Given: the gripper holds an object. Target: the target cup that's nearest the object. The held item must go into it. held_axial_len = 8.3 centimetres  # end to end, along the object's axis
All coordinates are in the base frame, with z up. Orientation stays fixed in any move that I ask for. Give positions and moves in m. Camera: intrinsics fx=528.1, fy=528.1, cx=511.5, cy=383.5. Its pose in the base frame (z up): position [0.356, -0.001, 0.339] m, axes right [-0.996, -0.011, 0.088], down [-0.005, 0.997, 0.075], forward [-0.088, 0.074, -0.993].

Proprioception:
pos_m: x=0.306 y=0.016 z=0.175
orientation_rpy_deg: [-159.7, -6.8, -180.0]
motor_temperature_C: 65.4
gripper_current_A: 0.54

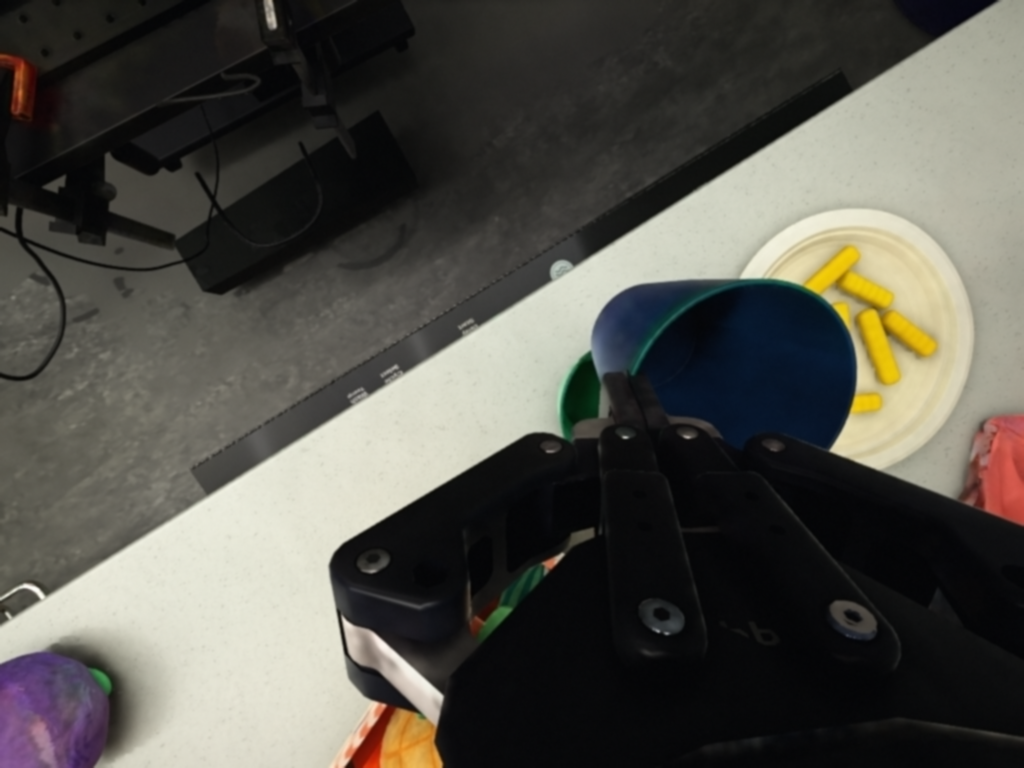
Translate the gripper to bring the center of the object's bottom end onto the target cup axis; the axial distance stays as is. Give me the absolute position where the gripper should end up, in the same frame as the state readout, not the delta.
x=0.301 y=0.053 z=0.175
